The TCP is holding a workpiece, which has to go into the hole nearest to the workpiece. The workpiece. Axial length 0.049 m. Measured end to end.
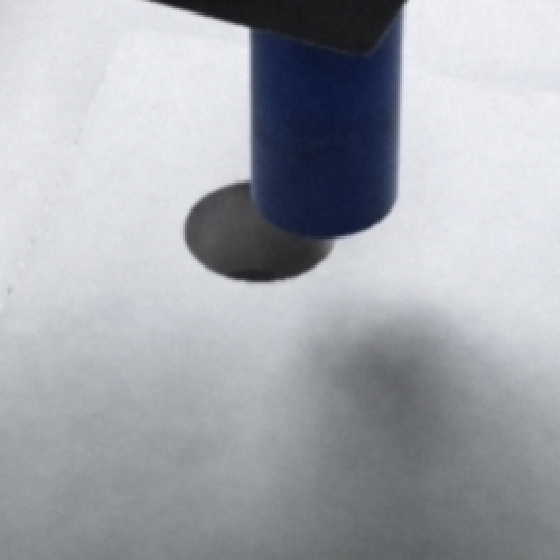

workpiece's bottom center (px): (324, 193)
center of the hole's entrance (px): (260, 229)
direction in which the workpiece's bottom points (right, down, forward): [-0.02, 0.77, 0.64]
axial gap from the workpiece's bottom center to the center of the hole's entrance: 1.36 cm
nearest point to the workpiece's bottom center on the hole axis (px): (259, 136)
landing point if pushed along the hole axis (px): (323, 286)
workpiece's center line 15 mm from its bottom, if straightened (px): (325, 84)
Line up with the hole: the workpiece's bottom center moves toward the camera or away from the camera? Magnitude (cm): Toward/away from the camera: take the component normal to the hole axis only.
away, 0.92 cm
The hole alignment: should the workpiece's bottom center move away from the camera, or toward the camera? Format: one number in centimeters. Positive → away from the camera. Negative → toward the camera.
0.92
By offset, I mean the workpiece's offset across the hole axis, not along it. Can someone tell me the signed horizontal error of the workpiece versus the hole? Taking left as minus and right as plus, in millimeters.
+6.9 mm
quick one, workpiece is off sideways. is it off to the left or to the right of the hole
to the right
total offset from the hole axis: 1.15 cm
